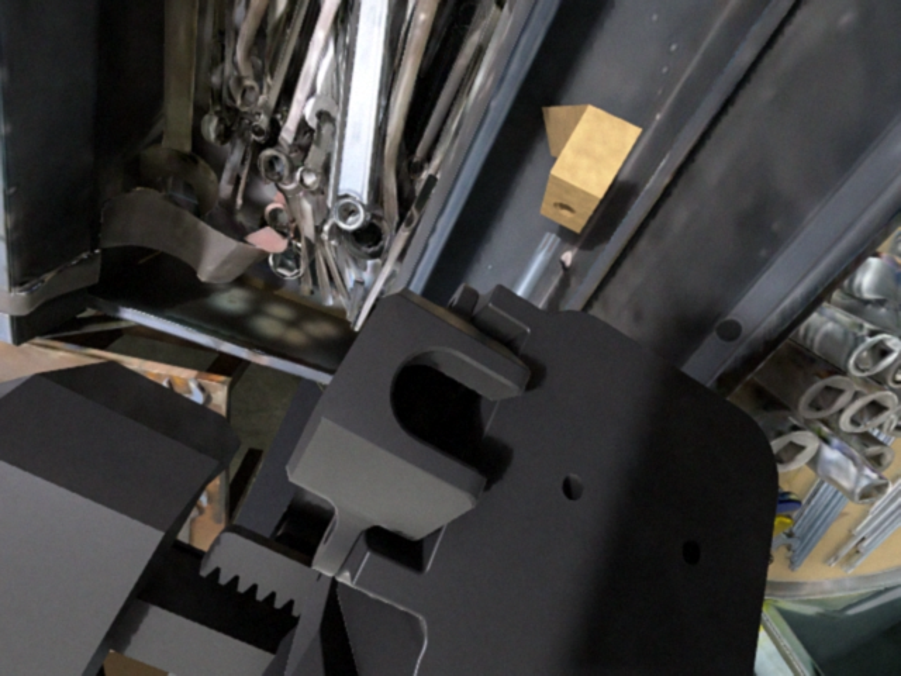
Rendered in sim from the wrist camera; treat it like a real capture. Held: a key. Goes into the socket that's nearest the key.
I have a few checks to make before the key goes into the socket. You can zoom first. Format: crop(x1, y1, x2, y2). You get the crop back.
crop(500, 150, 650, 300)
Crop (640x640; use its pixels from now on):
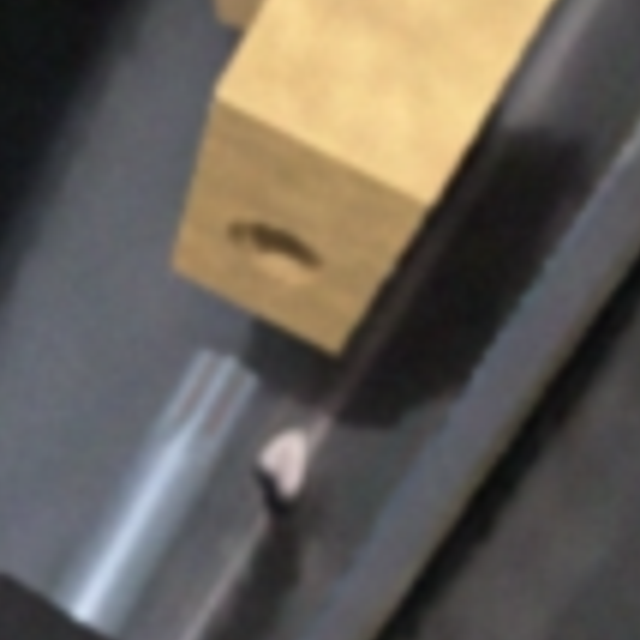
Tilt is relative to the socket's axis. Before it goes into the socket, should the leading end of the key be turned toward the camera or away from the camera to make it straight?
toward
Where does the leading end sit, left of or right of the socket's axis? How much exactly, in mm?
Right, 2 mm
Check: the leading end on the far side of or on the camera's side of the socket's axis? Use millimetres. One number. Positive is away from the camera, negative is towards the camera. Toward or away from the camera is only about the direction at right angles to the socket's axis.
-3
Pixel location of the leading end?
(228, 368)
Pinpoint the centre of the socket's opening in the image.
(277, 253)
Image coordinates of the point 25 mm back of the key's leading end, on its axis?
(109, 574)
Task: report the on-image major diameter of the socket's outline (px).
112 px
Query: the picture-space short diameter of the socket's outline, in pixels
44 px
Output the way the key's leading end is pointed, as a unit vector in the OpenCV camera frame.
[0.51, -0.86, 0.04]
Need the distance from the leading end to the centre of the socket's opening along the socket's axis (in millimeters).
14 mm
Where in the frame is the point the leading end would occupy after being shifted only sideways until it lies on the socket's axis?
(211, 368)
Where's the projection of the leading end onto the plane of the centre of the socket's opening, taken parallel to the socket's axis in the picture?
(296, 251)
